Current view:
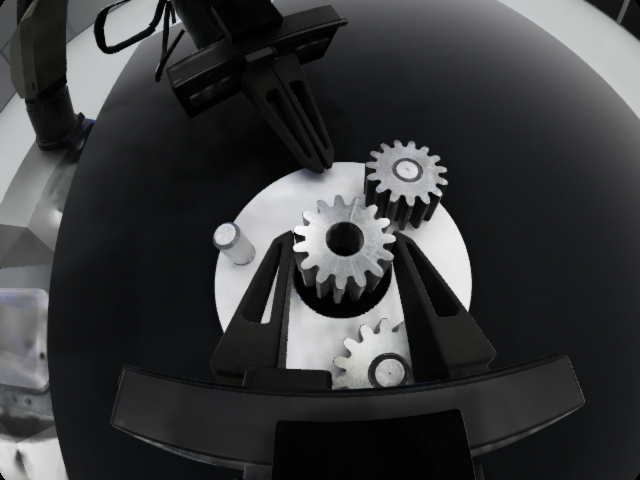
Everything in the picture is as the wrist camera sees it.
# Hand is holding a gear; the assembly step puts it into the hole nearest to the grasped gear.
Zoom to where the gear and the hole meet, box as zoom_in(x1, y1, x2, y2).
zoom_in(250, 190, 430, 370)
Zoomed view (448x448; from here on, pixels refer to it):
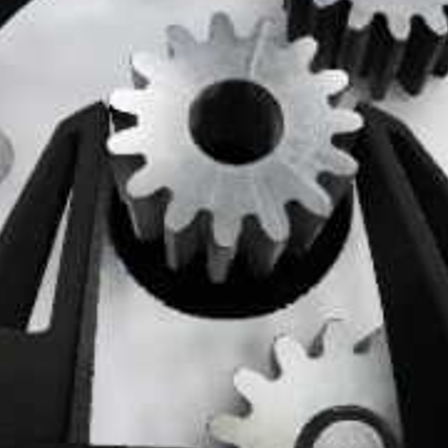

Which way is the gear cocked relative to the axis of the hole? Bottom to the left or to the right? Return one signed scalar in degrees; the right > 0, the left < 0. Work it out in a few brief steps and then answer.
Bottom at (227, 176)
20 mm back along its center line: (233, 136)
If it were straight, that would be at (223, 136)
The difference has a component of 10.1 px to the right
At about 5.92 px/mm, that's 10.1 / 5.92 = 1.7 mm
Its rear end leans asin(1.7 / 20) = 5° that way, so its bottom points to the left
So: -5

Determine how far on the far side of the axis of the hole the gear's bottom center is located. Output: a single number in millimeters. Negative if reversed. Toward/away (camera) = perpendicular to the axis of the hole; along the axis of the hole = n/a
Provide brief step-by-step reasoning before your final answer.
Bottom at (227, 176), hole at (227, 195)
Gap along the axis ≈ 3.7 mm
Pushed straight in, it lands at (227, 183)
Its miss has a component of 11.8 px further from the camera
Scale that way ≈ 4.71 px/mm
Offset = 11.8 / 4.71 = 2.5 mm
So: 2.5

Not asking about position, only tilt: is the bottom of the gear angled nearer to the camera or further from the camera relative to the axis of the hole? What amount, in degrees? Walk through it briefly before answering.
If it were straight, the gear would be seen about 20° from end-on
It's seen about 20° from end-on
Its rear end leans 20 - 20 = 0°
So: 0°
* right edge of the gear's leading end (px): (332, 169)
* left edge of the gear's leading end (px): (119, 183)
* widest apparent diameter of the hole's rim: 247 px
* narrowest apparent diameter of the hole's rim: 233 px
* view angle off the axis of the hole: 19°
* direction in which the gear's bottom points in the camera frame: [0.02, 0.42, 0.91]
